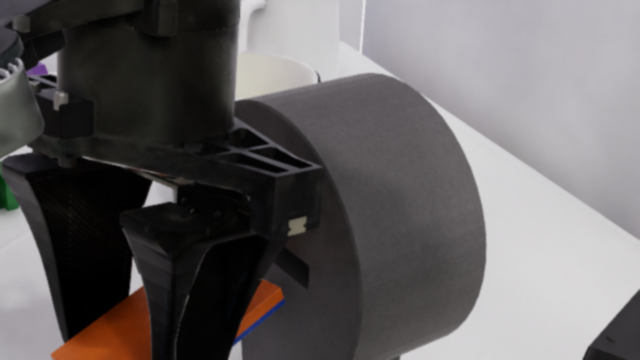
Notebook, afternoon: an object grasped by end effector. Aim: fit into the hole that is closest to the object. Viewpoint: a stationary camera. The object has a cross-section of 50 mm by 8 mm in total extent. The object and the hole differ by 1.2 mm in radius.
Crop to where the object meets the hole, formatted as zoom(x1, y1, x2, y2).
zoom(40, 0, 400, 360)
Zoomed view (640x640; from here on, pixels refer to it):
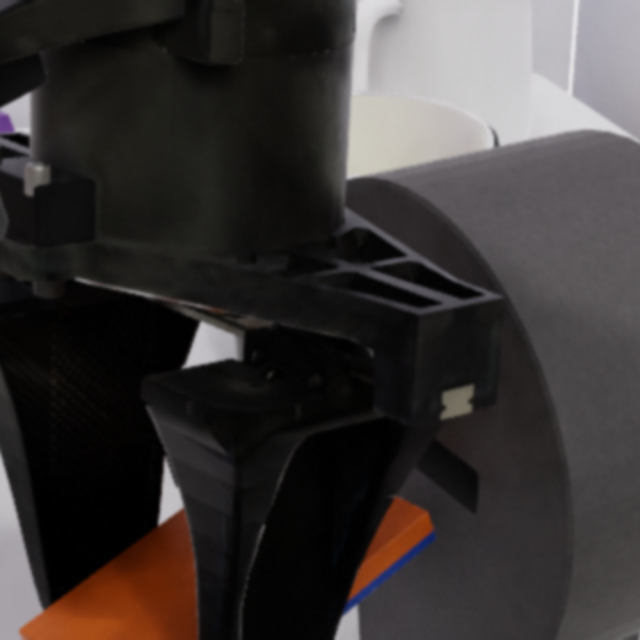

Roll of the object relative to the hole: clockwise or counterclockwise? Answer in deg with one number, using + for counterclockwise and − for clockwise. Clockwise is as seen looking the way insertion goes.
+5

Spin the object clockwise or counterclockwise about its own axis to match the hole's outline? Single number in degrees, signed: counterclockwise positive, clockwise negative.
-5

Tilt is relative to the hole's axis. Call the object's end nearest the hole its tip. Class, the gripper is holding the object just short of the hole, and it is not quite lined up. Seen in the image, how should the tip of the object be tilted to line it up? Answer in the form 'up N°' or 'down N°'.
down 18°

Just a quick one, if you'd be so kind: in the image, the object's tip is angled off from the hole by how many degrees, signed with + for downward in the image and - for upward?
-18°

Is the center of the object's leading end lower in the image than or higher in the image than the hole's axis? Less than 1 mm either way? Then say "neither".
Lower

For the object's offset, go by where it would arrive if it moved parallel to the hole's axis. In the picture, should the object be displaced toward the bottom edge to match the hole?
No

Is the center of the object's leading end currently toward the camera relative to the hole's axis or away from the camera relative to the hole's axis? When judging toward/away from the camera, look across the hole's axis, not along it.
Away

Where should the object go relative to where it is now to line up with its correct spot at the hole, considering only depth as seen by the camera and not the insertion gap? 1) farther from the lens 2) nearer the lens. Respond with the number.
2

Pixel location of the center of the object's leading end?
(354, 485)

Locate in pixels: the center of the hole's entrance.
(406, 438)

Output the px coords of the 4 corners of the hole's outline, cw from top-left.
(342, 366), (479, 473), (476, 516), (341, 407)

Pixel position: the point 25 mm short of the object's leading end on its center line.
(266, 554)

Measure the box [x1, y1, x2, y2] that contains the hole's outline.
[341, 366, 479, 516]

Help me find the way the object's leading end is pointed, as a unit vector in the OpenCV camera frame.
[0.68, -0.52, 0.52]

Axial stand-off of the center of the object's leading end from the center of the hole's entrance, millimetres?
13.8 mm

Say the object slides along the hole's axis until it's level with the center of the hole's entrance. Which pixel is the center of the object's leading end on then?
(408, 468)

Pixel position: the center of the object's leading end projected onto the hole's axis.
(352, 455)

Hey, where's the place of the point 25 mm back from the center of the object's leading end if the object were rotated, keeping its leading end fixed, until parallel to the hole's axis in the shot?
(250, 519)
